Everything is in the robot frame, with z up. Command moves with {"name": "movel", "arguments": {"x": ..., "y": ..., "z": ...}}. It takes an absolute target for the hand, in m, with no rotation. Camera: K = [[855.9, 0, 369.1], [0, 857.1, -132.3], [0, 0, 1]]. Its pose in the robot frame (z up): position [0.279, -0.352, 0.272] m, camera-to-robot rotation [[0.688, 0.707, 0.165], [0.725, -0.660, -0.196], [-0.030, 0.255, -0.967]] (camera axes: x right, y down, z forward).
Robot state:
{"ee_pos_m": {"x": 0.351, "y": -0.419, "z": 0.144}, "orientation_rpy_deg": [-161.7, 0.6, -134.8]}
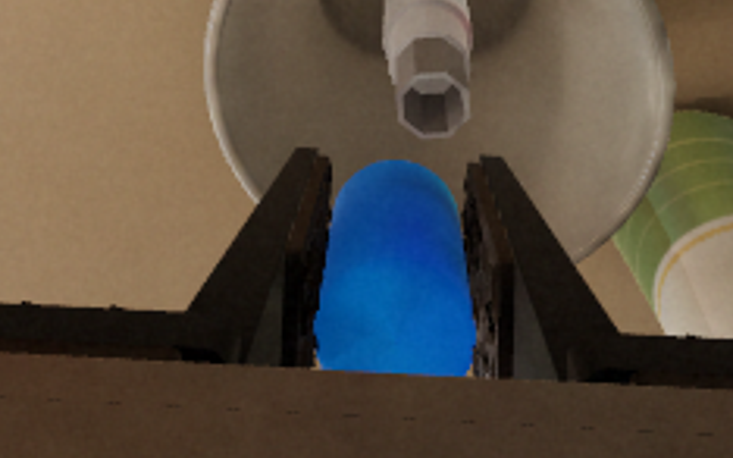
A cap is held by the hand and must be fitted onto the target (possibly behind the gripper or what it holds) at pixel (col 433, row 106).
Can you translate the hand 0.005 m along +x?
{"name": "movel", "arguments": {"x": 0.356, "y": -0.419, "z": 0.144}}
